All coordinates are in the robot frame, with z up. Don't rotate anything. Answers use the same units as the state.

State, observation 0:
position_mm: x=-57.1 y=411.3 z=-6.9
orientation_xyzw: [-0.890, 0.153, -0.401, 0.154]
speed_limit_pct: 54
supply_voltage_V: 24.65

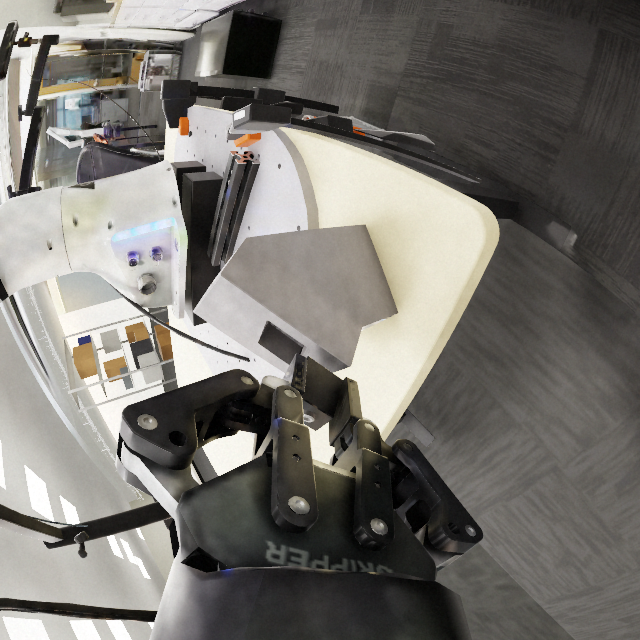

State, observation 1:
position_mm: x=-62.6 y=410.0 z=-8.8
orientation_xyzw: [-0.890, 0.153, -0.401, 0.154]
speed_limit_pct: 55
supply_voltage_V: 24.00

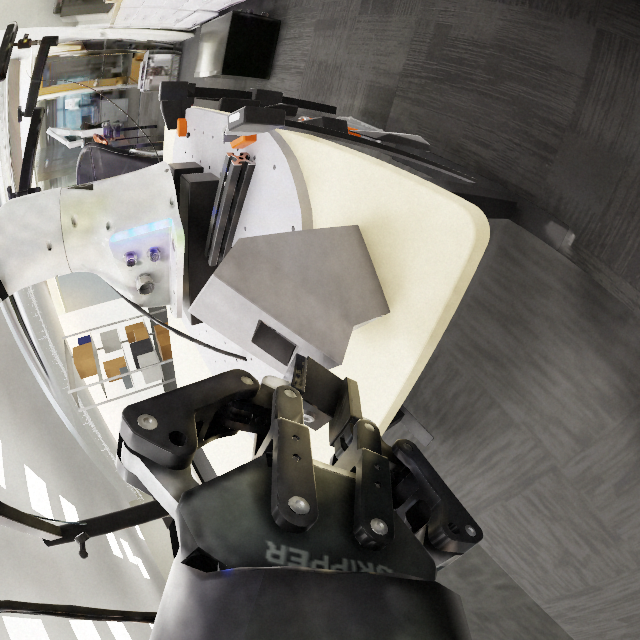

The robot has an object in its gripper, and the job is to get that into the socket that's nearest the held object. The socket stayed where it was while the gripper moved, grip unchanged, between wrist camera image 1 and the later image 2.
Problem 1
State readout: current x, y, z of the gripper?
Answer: x=-62.6 y=410.0 z=-8.8
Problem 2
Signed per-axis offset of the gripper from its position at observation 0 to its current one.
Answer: x=-5.5 y=-1.3 z=-1.9
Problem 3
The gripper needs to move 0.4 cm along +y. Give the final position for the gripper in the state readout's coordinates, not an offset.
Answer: x=-62.6 y=414.0 z=-8.8
